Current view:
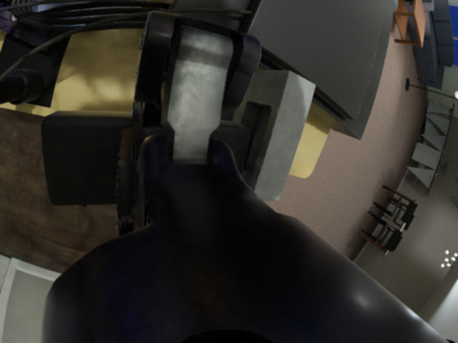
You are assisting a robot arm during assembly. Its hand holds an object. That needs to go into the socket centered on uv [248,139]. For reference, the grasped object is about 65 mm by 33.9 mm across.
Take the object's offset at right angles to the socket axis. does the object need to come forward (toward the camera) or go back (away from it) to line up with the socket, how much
forward, 11 mm

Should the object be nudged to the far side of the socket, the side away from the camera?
No

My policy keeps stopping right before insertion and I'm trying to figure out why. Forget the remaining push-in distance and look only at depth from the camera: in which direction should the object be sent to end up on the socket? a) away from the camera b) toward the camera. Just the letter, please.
b

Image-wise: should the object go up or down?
Up

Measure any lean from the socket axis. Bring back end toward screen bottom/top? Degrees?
Toward screen top, 3°

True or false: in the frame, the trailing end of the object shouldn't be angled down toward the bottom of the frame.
True

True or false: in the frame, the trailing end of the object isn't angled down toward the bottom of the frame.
False
